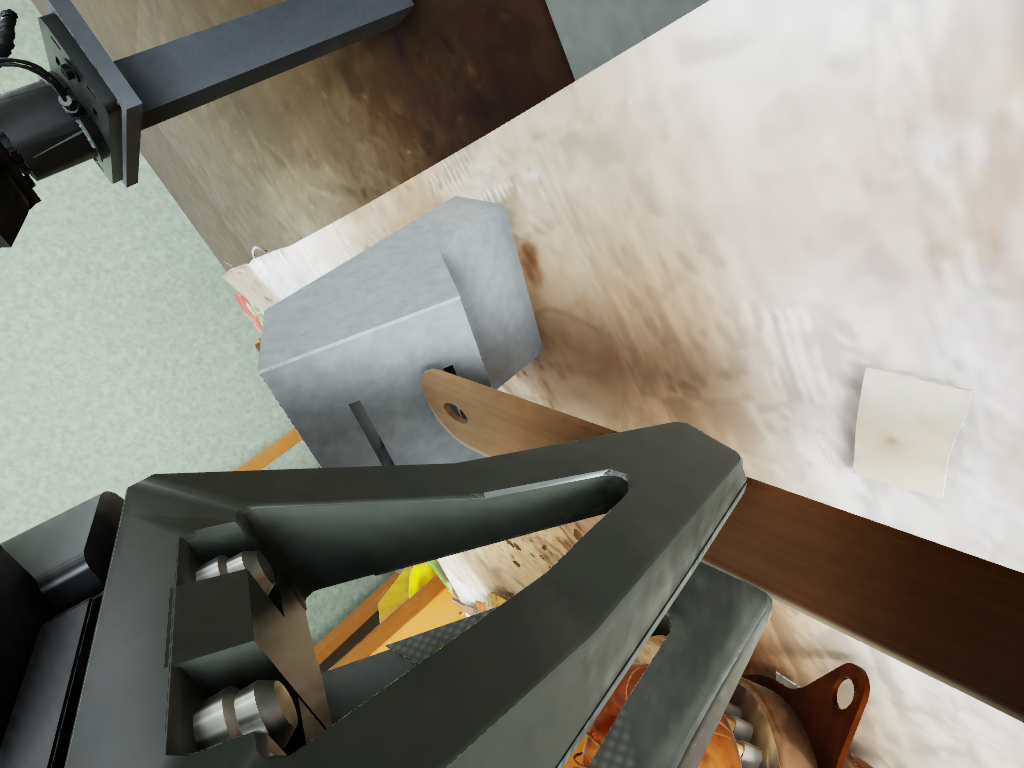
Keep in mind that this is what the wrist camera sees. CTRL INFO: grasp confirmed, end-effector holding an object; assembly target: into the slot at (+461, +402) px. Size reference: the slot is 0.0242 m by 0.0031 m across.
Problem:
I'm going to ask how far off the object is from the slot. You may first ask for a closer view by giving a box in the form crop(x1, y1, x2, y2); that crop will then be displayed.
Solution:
crop(230, 250, 580, 600)
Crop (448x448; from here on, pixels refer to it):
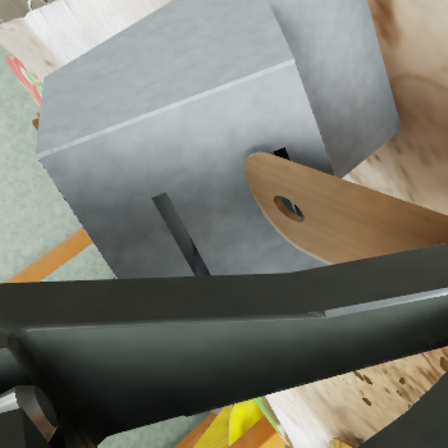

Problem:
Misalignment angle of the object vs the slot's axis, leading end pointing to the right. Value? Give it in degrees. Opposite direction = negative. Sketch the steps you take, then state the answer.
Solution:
Leading end at [254, 190]
30 mm back along its center line: [348, 230]
If it were straight, that would be at [283, 293]
The difference has a component of 80.6 px to the right
At about 5.97 px/mm, that's 80.6 / 5.97 = 13.5 mm
Its rear end leans asin(13.5 / 30) = 27° that way, so its leading end points to the left
Answer: -27

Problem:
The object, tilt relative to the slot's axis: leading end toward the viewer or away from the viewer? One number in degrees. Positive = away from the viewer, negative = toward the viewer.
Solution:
+12

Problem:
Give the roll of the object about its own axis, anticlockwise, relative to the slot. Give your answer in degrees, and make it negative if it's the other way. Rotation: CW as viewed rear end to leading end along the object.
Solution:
-1

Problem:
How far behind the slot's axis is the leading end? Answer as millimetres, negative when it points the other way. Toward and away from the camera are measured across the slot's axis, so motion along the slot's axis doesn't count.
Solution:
-6.0

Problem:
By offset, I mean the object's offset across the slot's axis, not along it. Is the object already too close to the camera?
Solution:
Yes

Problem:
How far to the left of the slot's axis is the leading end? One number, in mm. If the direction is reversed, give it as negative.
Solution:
+7.7

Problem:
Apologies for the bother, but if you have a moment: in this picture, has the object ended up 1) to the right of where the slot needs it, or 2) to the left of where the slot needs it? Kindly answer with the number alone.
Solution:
2
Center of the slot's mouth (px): [295, 194]
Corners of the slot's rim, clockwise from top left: [270, 152], [285, 147], [319, 233], [305, 238]
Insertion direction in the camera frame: [-0.27, -0.55, 0.79]
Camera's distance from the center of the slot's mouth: 16.0 cm
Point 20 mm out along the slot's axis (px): [318, 256]
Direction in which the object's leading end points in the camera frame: [-0.63, -0.21, 0.75]
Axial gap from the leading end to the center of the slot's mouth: 2.4 mm
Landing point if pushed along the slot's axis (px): [252, 184]
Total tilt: 29°
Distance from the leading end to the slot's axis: 9.7 mm
